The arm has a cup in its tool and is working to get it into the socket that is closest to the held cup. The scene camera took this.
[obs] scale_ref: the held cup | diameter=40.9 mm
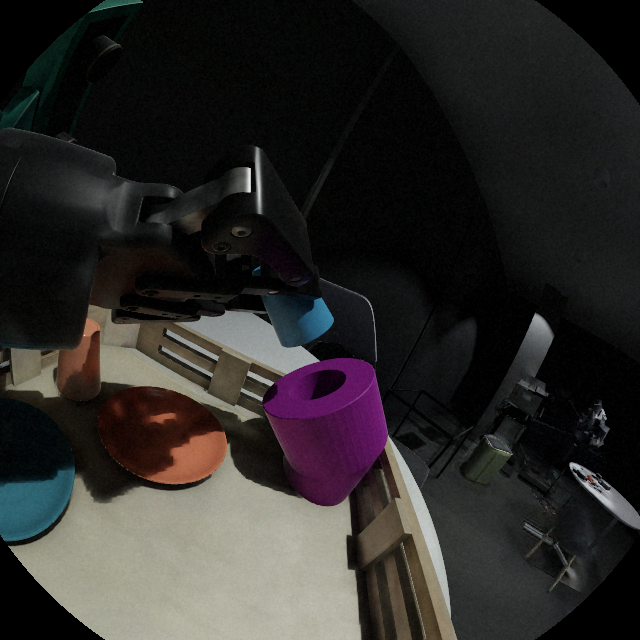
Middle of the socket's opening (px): x=317, y=383
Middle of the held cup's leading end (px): x=306, y=330
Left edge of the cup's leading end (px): x=280, y=343
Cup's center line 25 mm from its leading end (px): x=291, y=299
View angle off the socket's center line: 64.1 deg
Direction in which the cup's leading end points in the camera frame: [0.41, 0.85, 0.34]
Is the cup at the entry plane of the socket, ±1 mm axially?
No
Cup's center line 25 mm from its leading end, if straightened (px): x=296, y=296
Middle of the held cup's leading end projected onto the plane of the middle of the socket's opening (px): x=322, y=379
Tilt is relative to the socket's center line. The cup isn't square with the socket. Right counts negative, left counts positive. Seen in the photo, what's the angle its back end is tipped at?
9.2°
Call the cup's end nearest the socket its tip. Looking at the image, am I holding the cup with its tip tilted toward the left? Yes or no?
No
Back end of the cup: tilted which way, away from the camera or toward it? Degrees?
Toward the camera, 6.5°
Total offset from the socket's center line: 0.6 cm
